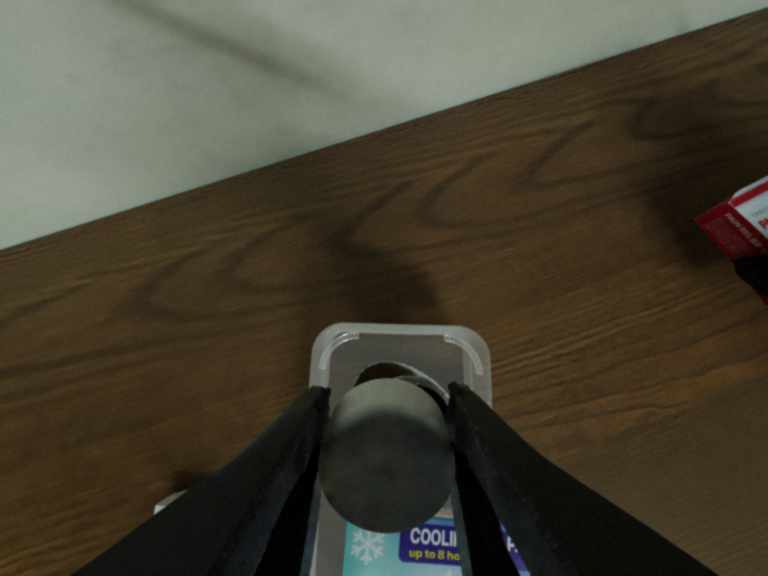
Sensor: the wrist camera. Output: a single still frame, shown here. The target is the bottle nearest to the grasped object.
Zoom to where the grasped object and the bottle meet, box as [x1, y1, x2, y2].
[290, 326, 540, 576]
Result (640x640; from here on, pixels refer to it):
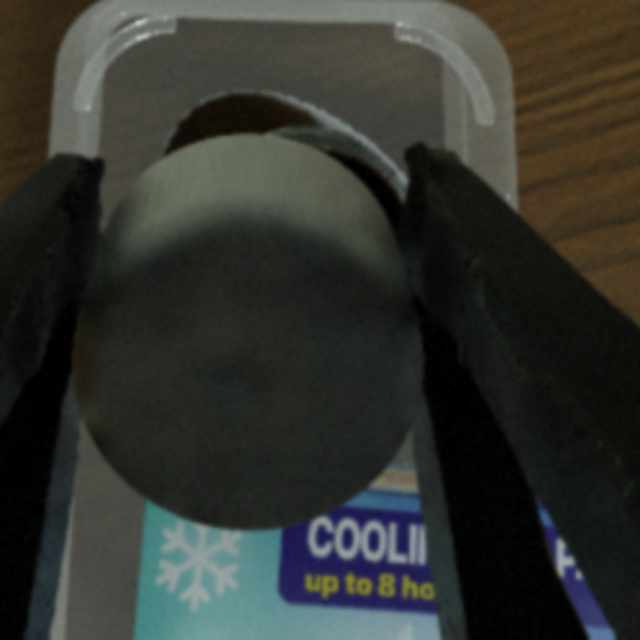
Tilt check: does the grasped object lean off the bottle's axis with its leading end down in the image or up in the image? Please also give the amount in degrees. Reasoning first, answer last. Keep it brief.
Leading end at [248, 279]
10 mm back along its center line: [247, 338]
If it were straight, that would be at [248, 298]
The difference has a component of 41.3 px down in the image
At about 12.08 px/mm, that's 41.3 / 12.08 = 3.4 mm
Its back end leans asin(3.4 / 10) = 20° that way, so its leading end points up in the image
Final answer: Up, 20°
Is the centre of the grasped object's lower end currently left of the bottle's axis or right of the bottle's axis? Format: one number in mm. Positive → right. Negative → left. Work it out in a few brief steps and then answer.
Leading end at [248, 279], bottle at [314, 253]
Gap along the axis ≈ 20.4 mm
Pushed straight on, it lands at [249, 250]
Its miss has a component of 65.2 px left
Scale that way ≈ 8.23 px/mm
Offset = 65.2 / 8.23 = 7.9 mm
Final answer: -7.9
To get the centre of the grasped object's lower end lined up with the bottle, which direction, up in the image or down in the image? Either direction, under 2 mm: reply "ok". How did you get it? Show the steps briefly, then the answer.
Leading end at [248, 279], bottle at [314, 253]
Gap along the axis ≈ 20.4 mm
Pushed straight on, it lands at [249, 250]
Its miss has a component of 2.6 px up in the image
Scale that way ≈ 8.73 px/mm
Offset = 2.6 / 8.73 = 0.3 mm
Final answer: ok
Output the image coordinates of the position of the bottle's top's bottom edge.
[316, 366]
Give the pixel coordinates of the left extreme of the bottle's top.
[211, 253]
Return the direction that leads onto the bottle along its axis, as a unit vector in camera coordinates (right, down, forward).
[0.01, 0.23, 0.97]
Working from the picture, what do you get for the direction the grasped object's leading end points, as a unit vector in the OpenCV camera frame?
[0.02, -0.12, 0.99]
